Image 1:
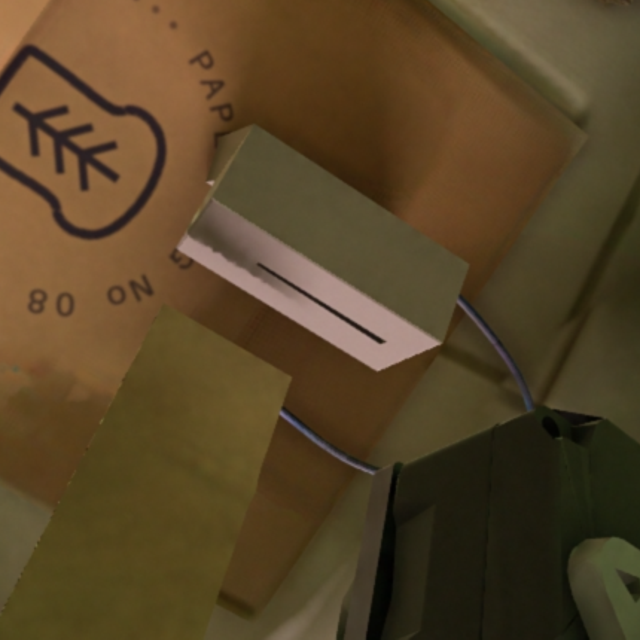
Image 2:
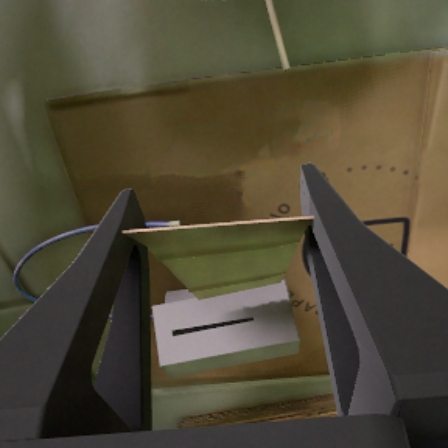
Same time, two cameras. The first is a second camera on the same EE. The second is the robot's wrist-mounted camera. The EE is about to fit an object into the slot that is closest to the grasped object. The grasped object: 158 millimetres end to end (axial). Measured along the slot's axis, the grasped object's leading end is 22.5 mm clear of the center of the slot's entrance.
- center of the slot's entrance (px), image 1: (321, 304)
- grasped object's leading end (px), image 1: (228, 340)
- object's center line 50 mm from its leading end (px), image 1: (167, 487)
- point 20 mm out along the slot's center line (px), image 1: (296, 359)
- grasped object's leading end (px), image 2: (239, 290)
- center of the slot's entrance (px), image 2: (212, 325)
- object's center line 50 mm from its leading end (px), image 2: (235, 279)
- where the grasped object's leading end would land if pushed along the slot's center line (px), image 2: (242, 305)
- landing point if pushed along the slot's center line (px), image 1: (258, 281)

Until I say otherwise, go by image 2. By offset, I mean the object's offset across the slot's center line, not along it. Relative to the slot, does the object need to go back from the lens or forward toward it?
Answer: Forward toward the lens, 7 mm.

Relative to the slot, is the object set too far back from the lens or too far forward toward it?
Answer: Too far back from the lens, 7 mm.

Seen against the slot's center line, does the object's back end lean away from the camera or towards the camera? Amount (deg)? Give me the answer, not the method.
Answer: towards, 15 degrees

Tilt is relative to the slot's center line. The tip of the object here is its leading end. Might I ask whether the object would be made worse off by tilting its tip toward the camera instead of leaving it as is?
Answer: No
